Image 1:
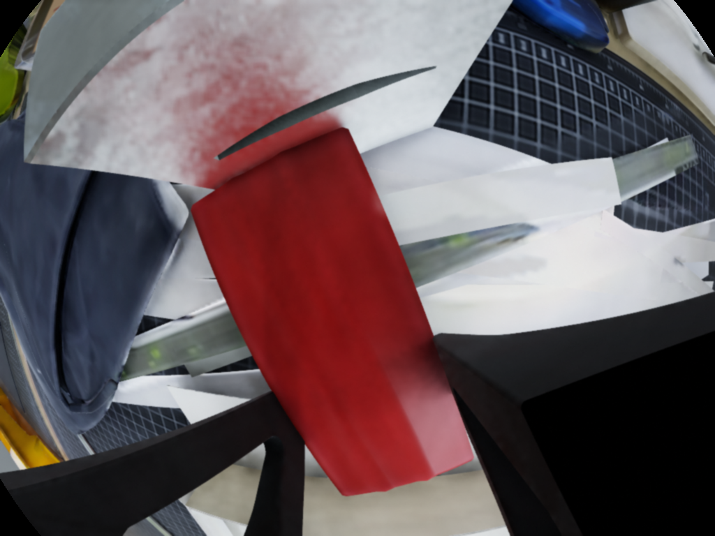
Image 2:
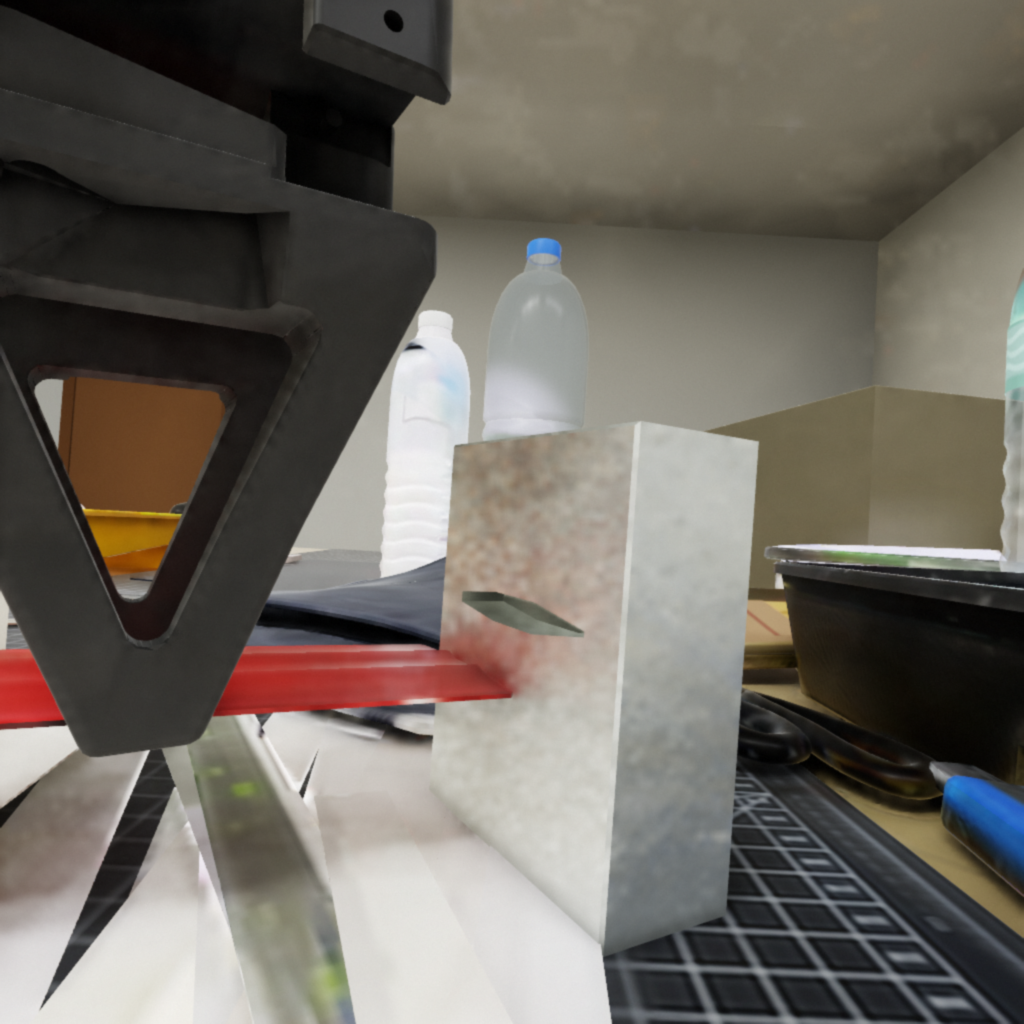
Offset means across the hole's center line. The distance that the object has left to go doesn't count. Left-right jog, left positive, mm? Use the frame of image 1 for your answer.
-16.0 mm
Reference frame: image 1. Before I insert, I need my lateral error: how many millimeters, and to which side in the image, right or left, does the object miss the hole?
16.0 mm, left
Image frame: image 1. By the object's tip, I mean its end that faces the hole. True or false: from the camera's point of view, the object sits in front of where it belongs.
False
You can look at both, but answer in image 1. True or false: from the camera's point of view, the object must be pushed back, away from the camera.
False
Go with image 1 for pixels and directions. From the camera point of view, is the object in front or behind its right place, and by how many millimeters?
Behind, 17.7 mm
